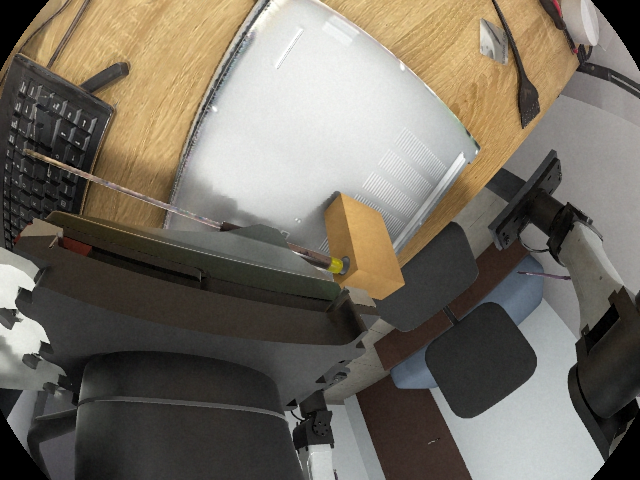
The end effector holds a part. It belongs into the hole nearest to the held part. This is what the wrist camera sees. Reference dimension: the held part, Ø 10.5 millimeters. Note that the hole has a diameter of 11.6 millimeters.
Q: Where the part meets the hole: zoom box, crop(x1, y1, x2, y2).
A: crop(290, 230, 390, 330)
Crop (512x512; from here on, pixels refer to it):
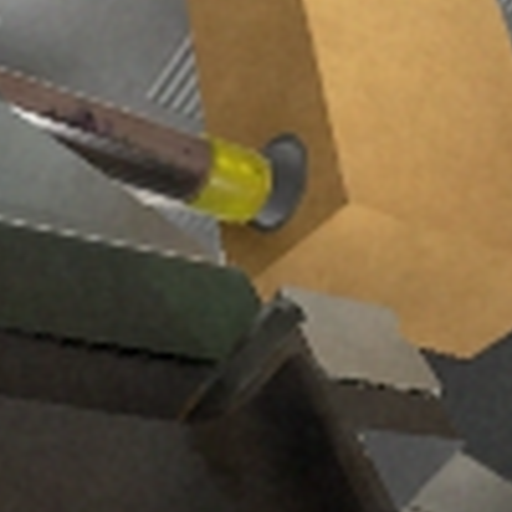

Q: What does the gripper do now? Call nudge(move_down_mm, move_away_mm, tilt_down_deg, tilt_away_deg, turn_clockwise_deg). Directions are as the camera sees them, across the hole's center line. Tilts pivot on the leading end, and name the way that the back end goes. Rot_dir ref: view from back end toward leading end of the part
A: nudge(-1.8, -3.2, 1, 1, 0)

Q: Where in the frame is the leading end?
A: (254, 190)

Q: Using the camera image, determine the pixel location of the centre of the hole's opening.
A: (275, 183)

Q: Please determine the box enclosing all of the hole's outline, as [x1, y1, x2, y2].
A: [250, 142, 302, 224]

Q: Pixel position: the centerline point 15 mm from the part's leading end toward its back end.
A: (166, 161)

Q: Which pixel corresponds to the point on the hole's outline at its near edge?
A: (299, 190)

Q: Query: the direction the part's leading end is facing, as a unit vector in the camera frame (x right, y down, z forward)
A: [0.82, 0.31, 0.47]

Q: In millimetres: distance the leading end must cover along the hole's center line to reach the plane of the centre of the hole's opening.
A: 1 mm

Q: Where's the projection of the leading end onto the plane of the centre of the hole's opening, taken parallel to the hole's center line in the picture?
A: (259, 191)

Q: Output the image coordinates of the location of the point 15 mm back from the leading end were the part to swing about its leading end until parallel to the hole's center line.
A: (165, 162)
